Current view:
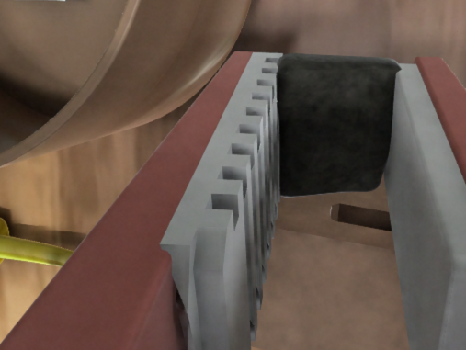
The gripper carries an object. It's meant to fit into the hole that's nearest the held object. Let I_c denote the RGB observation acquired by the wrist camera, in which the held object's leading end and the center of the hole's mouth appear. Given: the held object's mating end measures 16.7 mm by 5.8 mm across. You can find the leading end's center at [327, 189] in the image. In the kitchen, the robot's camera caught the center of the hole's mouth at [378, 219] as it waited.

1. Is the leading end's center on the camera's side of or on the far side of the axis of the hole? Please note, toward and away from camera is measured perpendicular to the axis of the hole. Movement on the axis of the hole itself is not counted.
camera's side
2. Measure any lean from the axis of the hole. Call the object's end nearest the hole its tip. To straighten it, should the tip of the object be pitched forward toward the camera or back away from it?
The tip should be pitched forward toward the camera.
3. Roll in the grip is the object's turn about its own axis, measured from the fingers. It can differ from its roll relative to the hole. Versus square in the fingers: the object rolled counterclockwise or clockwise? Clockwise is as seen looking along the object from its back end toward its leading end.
counterclockwise
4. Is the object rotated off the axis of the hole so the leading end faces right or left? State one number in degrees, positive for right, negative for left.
-1
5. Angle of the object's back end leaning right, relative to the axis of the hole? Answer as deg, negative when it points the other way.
1
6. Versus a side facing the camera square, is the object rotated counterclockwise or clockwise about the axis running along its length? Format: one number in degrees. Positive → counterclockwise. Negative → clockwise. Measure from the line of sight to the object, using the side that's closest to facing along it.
14
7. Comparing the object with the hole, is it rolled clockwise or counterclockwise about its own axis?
counterclockwise
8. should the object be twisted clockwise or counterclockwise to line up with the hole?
clockwise
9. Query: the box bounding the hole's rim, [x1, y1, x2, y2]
[327, 202, 427, 238]
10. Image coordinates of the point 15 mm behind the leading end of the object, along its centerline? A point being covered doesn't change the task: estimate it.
[338, 102]
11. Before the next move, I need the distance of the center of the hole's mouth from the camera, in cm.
9.3 cm
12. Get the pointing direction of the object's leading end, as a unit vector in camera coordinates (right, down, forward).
[-0.09, 0.85, 0.53]
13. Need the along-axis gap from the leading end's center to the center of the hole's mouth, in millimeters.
10.8
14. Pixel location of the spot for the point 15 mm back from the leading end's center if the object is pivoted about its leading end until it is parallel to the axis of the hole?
[338, 94]
